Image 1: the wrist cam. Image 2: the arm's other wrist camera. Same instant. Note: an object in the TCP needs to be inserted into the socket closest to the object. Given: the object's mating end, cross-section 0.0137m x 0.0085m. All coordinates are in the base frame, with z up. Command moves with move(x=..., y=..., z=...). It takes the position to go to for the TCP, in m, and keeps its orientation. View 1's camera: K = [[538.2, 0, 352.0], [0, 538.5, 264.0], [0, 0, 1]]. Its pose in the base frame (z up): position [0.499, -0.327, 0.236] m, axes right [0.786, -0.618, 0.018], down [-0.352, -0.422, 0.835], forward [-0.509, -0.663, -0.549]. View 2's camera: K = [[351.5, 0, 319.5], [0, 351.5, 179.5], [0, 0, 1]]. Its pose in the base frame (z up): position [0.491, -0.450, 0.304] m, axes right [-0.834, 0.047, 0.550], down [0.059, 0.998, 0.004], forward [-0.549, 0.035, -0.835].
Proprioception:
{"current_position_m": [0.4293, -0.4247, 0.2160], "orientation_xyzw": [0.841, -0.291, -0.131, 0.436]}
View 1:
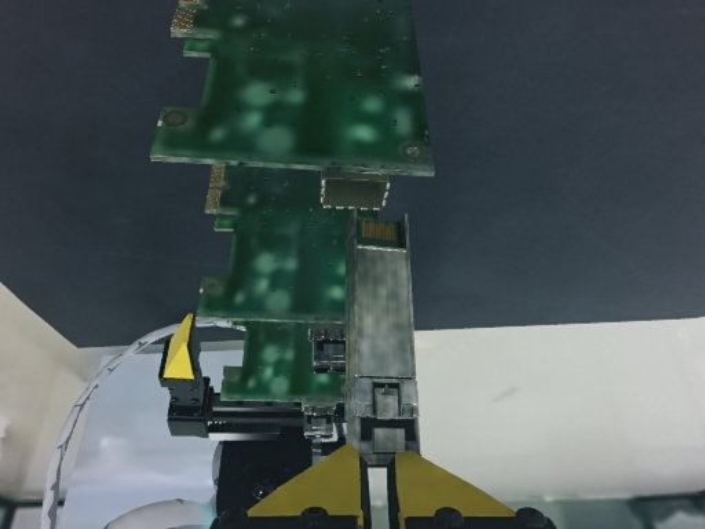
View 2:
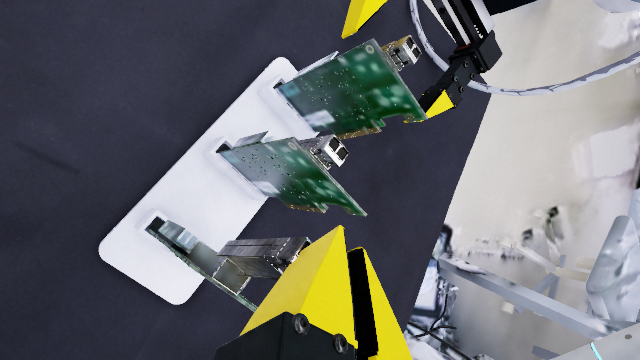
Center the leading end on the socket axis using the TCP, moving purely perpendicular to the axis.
move(x=0.4294, y=-0.4161, z=0.2160)
